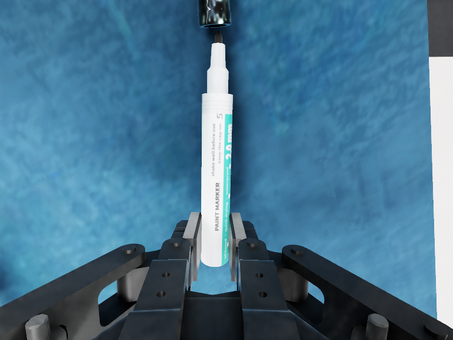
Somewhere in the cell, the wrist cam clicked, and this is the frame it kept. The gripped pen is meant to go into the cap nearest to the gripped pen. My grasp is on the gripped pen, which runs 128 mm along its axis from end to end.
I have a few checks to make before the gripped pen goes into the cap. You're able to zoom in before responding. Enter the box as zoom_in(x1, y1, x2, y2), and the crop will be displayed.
zoom_in(170, 0, 270, 100)
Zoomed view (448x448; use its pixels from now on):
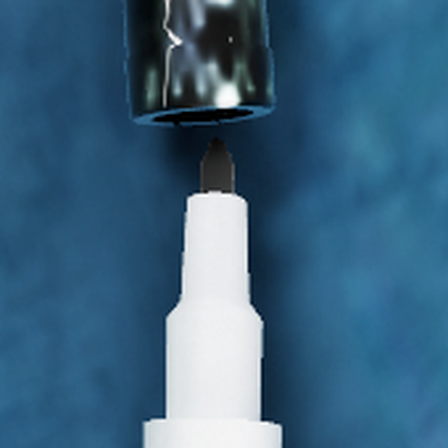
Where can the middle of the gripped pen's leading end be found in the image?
[217, 140]
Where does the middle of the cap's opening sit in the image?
[202, 116]
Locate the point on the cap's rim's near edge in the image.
[201, 109]
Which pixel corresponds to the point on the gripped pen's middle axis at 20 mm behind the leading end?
[214, 324]
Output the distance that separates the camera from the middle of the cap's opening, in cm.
14.8 cm
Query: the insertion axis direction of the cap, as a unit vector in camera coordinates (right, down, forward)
[-0.07, -0.92, -0.40]
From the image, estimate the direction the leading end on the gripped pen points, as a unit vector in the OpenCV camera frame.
[0.02, -0.98, -0.17]
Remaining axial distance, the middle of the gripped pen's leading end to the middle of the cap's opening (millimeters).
2.4 mm
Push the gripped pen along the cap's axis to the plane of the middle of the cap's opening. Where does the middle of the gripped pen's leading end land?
[216, 117]
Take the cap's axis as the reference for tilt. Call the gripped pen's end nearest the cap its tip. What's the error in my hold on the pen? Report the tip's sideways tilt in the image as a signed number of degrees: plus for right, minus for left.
5°
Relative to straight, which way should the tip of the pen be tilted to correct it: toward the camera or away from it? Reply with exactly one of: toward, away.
toward
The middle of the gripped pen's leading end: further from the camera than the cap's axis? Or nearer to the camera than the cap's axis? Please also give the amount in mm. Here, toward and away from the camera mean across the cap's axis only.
Hard to tell from this view: somewhere between 2.0 mm nearer and 9.0 mm further. I'd look again from closer, or from another side.
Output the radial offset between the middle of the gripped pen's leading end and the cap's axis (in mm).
2.4
